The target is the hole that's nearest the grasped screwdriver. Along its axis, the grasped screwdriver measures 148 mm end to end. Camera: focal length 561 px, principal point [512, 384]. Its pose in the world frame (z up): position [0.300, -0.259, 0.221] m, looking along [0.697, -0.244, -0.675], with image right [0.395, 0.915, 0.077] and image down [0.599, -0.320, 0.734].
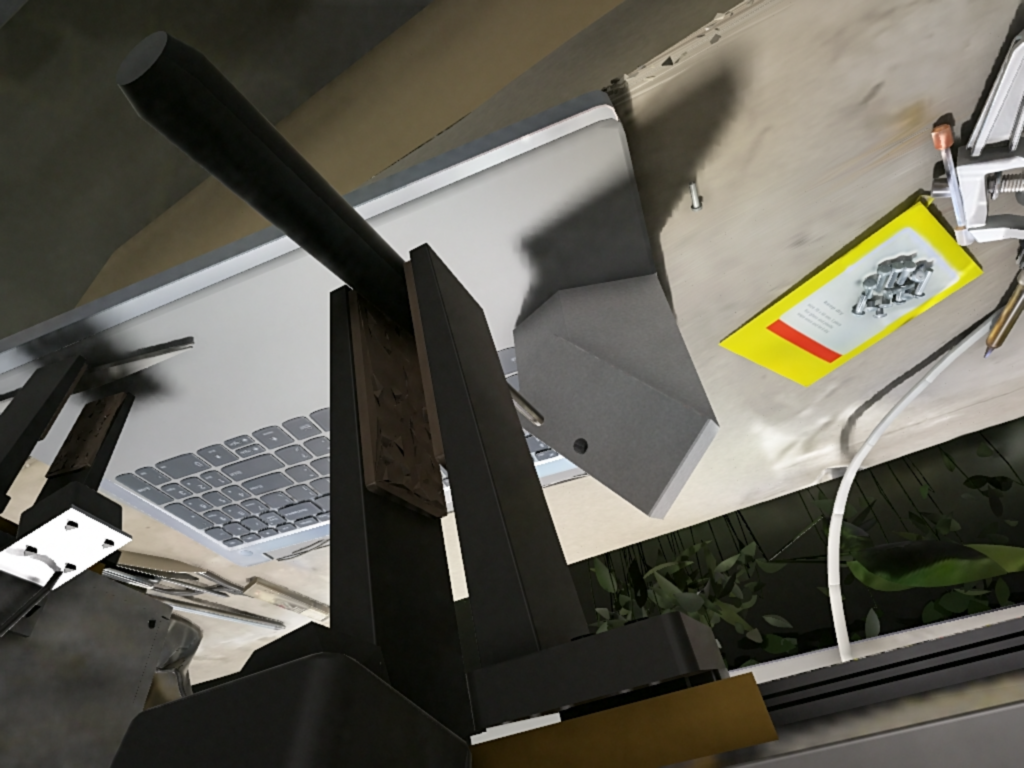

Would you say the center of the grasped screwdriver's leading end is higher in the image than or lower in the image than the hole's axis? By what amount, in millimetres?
Higher, 2.3 mm
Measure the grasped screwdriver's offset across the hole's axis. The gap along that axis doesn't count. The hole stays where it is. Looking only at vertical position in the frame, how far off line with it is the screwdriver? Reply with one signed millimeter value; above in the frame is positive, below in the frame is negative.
+2.3 mm
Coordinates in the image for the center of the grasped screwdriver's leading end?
[543, 424]
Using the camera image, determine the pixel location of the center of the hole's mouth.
[580, 446]
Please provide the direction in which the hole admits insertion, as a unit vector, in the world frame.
[0.92, 0.17, -0.34]
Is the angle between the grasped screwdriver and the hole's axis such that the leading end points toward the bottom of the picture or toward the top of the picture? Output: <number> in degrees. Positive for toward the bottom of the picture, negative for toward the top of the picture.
9
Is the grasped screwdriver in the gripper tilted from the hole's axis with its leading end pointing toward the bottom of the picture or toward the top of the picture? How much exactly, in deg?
Down, 9°
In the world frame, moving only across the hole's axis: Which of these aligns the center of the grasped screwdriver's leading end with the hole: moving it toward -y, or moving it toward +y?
+y
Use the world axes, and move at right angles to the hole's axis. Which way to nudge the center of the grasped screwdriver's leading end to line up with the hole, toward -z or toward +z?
+z
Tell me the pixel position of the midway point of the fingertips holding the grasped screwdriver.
[411, 305]
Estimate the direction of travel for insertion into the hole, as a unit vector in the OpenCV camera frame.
[0.50, 0.25, 0.83]
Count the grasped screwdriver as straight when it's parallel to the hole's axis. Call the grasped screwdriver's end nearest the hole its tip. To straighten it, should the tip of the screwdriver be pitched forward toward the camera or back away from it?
The tip should be pitched forward toward the camera.
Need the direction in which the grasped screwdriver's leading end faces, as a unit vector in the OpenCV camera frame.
[0.39, 0.38, 0.84]
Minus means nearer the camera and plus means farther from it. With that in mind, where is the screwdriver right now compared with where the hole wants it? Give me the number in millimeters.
+6.5 mm
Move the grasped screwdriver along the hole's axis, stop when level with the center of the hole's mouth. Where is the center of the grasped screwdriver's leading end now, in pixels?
[568, 434]
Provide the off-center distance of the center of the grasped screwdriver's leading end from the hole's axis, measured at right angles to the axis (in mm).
6.9 mm
